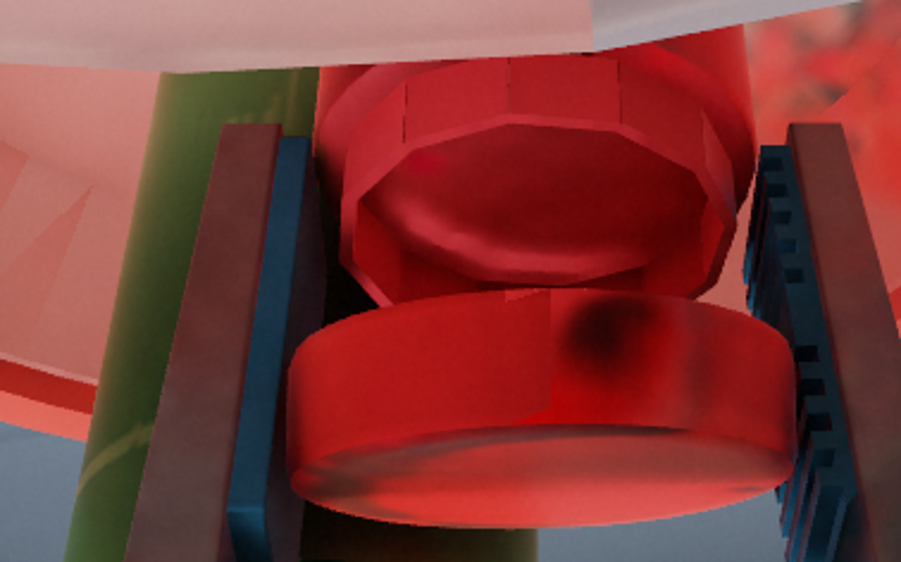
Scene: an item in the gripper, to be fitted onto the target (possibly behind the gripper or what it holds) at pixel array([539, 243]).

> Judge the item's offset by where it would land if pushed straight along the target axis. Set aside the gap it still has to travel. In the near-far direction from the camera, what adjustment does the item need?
Move it farther from the camera.
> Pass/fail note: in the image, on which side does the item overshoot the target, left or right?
Right
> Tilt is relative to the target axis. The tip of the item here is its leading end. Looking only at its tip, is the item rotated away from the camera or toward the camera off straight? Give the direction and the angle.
Toward the camera, 16°
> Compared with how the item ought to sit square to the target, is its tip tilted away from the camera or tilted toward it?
Toward it
